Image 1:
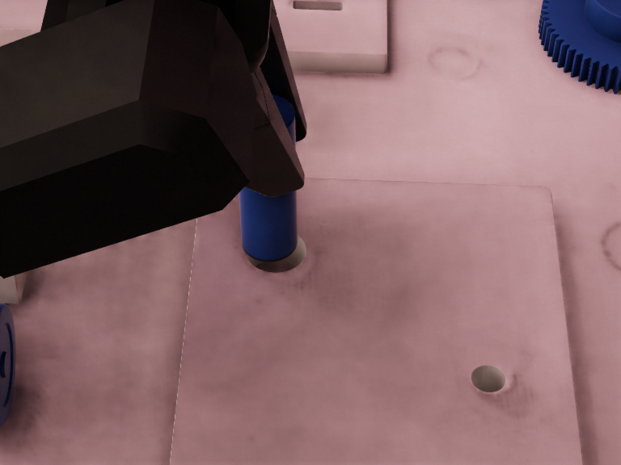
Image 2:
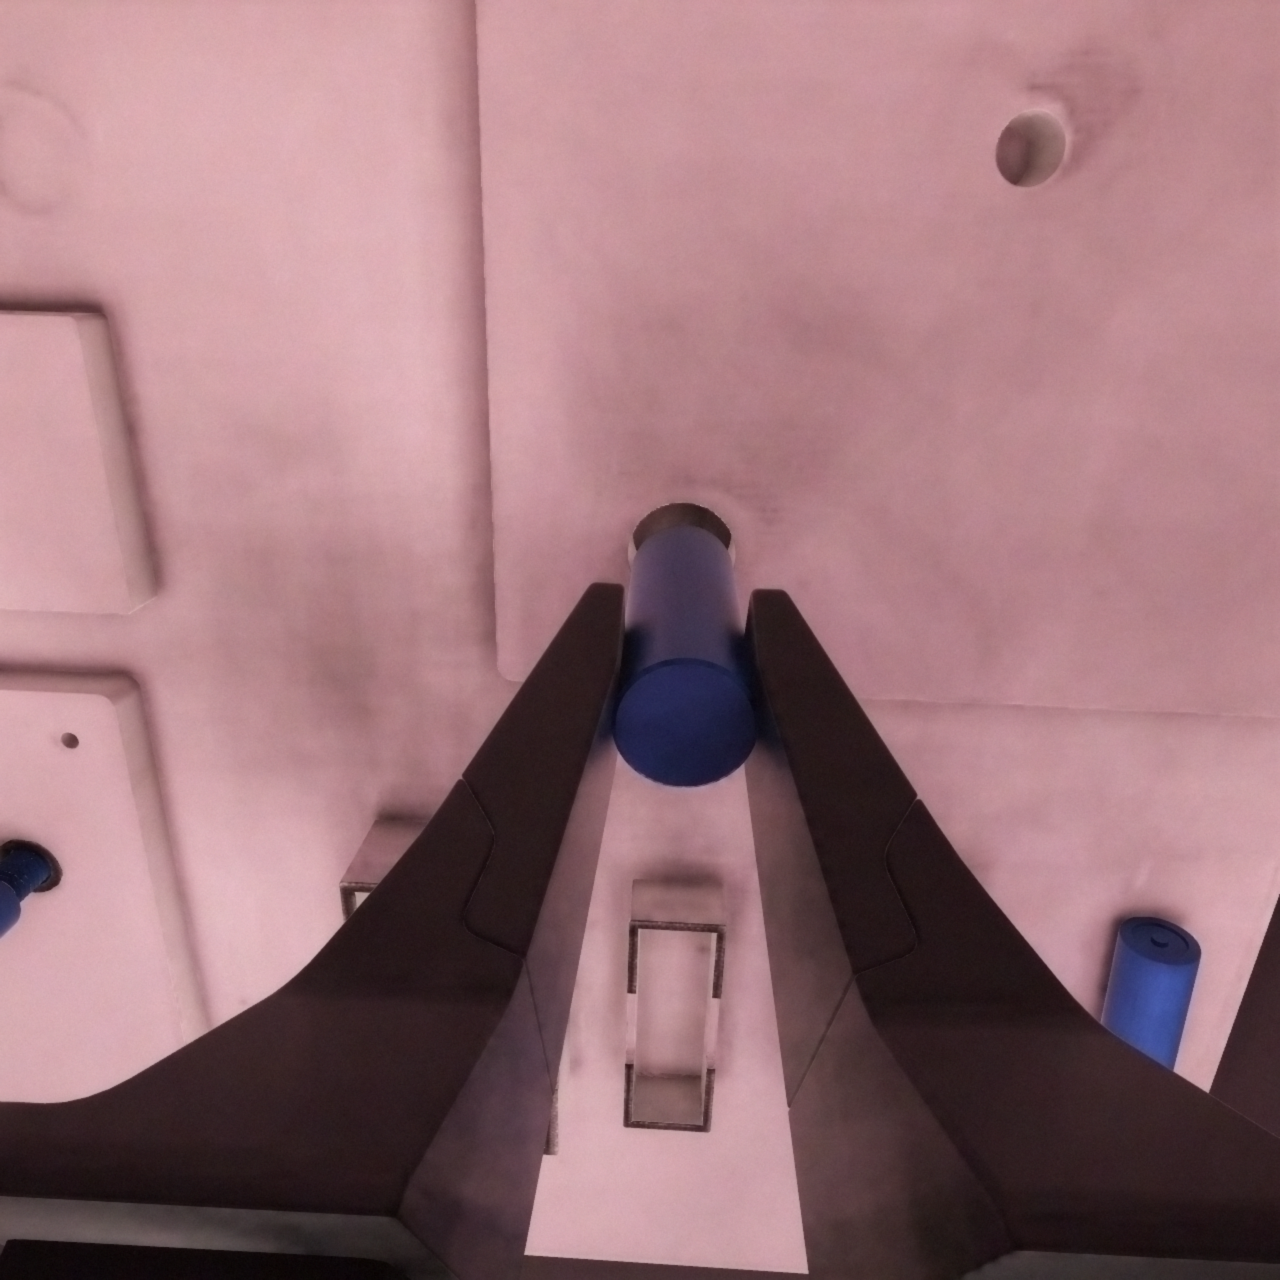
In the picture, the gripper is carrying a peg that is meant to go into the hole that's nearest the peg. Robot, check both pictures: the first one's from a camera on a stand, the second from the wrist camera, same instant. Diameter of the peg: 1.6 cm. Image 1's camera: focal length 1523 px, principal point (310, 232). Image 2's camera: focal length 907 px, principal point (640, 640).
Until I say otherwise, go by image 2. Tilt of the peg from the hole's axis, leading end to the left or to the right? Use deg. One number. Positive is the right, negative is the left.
-1
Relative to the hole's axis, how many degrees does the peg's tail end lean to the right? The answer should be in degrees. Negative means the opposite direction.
1
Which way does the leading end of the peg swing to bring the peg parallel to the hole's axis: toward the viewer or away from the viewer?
Away
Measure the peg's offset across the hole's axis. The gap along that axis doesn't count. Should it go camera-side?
Yes.
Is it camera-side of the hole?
No.
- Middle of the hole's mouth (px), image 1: (275, 250)
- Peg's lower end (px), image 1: (269, 242)
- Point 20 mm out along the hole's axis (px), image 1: (276, 200)
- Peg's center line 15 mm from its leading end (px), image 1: (268, 206)
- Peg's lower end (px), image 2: (682, 572)
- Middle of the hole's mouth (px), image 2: (681, 555)
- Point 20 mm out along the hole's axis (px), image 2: (681, 596)
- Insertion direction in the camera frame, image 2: [0.05, -0.37, 0.93]
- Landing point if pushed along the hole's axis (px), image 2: (682, 566)
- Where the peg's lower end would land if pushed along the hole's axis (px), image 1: (269, 250)
